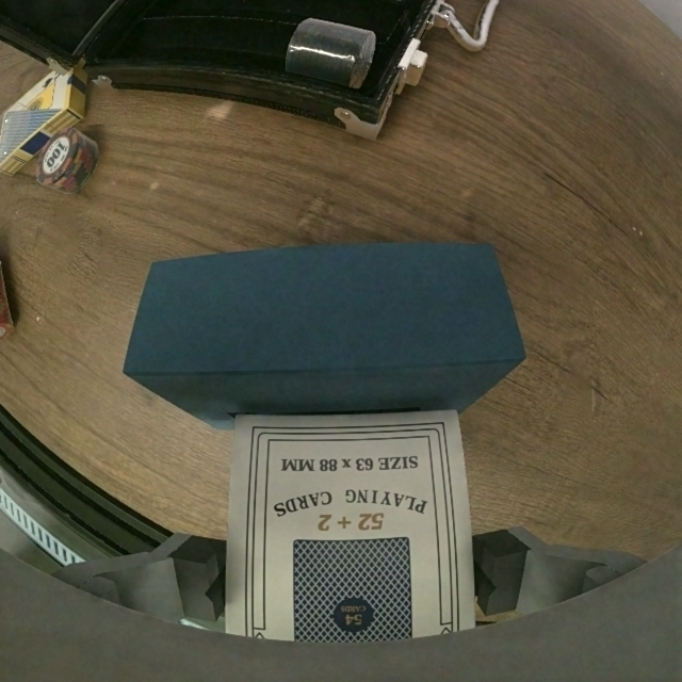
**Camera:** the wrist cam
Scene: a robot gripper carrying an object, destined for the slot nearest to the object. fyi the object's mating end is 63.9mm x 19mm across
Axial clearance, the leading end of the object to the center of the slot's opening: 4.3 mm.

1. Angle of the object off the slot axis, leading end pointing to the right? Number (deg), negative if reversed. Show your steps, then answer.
Leading end at (346, 423)
50 mm back along its center line: (350, 591)
If it were straight, that would be at (352, 587)
The difference has a component of 3.0 px to the left
At about 3.62 px/mm, that's 3.0 / 3.62 = 0.8 mm
Its back end leans asin(0.8 / 50) = 1° that way, so its leading end points to the right
=> 1
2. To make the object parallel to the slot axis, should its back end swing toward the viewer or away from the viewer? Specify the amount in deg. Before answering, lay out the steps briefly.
If it were straight, the object would be seen about 78° from end-on
It's seen about 72° from end-on
Its back end leans 78 - 72 = 6° toward the viewer, so its leading end points away from the viewer
=> Away, 6 deg
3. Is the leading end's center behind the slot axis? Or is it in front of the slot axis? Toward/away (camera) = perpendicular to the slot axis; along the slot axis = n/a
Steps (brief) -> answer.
Leading end at (346, 423), slot at (330, 419)
Gap along the axis ≈ 4.3 mm
Pushed straight in, it lands at (346, 410)
Its miss has a component of 8.6 px toward the viewer
Scale that way ≈ 0.7 px/mm
Offset = 8.6 / 0.7 = 12.3 mm
=> In front
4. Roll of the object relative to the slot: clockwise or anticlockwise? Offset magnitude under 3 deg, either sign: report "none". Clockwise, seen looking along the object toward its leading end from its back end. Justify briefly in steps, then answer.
Across its leading end, its midline runs from (244, 422) to (448, 419)
Matched to the slot, that would run from (244, 423) to (449, 418)
So it's rolled about 1° clockwise
=> none
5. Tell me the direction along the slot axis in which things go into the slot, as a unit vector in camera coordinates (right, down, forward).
[-0.03, -0.90, 0.43]
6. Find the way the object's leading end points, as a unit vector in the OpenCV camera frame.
[-0.01, -0.85, 0.53]
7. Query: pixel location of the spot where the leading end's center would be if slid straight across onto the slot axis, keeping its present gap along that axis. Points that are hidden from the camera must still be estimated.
(331, 431)
